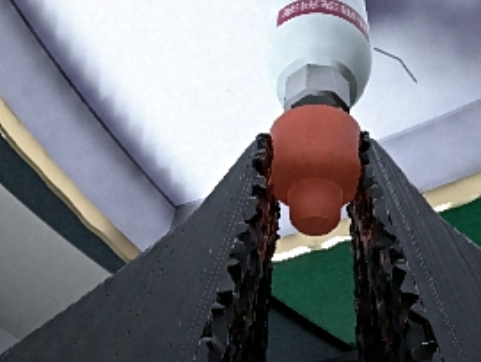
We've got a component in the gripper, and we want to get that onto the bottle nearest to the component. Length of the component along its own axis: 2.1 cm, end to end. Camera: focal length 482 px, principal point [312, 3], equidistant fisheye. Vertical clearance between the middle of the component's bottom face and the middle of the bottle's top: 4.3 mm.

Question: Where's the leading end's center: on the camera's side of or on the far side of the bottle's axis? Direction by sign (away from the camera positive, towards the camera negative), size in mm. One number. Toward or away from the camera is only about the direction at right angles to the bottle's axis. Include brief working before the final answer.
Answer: Leading end at [315, 137], bottle at [316, 116]
Gap along the axis ≈ 4.3 mm
Pushed straight on, it lands at [315, 124]
Its miss has a component of 7.5 px away from the camera
Scale that way ≈ 3.69 px/mm
Offset = 7.5 / 3.69 = 2.0 mm
So: 2.0
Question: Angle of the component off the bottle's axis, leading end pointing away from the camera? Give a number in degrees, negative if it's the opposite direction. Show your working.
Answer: Leading end at [315, 137]
20 mm back along its center line: [315, 221]
If it were straight, that would be at [315, 215]
The difference has a component of 7.0 px away from the camera
At about 3.55 px/mm, that's 7.0 / 3.55 = 2.0 mm
Its back end leans asin(2.0 / 20) = 6° that way, so its leading end points towards the camera
So: -6
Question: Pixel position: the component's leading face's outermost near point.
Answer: [315, 103]
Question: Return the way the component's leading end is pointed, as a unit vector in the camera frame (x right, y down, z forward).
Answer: [0.01, -0.52, 0.85]
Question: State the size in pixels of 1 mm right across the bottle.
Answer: 4.9
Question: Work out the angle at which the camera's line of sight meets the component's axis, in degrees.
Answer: 48°
